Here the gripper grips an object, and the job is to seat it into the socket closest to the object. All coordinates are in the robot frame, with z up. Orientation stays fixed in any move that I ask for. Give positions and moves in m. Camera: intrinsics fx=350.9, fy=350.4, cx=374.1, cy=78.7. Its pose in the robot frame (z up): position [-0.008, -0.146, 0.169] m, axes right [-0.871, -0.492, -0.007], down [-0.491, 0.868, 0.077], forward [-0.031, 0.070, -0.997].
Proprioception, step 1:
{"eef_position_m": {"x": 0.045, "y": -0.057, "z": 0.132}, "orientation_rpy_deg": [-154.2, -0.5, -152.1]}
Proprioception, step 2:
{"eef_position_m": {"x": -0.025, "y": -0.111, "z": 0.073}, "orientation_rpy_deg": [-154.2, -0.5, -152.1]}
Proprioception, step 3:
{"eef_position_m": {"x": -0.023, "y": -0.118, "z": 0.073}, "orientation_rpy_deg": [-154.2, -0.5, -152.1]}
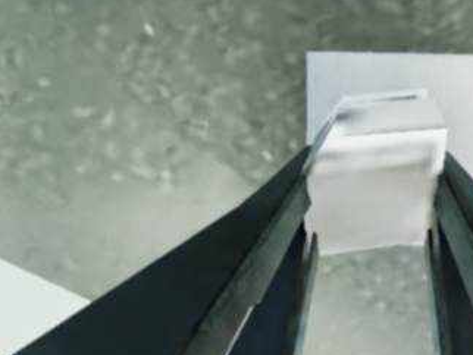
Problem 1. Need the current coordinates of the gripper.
{"x": -0.023, "y": -0.118, "z": 0.073}
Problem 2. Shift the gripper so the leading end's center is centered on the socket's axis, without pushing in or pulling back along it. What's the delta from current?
{"x": -0.002, "y": 0.005, "z": 0.000}
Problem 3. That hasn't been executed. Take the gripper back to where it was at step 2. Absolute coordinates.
{"x": -0.025, "y": -0.111, "z": 0.073}
